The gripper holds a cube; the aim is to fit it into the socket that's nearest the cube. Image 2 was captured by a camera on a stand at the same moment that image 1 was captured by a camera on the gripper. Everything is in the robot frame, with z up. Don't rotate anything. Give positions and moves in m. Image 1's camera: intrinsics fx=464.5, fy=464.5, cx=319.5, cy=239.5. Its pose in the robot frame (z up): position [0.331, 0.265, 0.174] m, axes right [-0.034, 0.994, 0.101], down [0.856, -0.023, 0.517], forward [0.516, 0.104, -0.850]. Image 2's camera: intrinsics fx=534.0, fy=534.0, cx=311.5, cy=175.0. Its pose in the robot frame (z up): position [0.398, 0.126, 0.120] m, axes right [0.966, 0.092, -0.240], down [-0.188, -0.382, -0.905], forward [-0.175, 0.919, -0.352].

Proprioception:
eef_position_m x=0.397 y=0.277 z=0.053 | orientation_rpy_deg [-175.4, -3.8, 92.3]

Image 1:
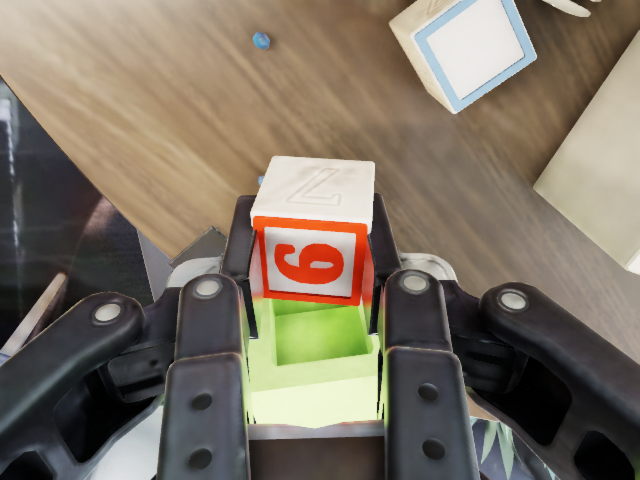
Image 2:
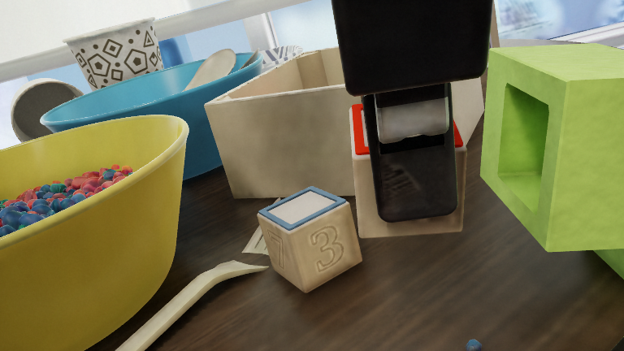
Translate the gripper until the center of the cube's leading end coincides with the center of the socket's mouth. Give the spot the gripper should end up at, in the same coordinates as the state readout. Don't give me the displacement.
x=0.416 y=0.278 z=0.054
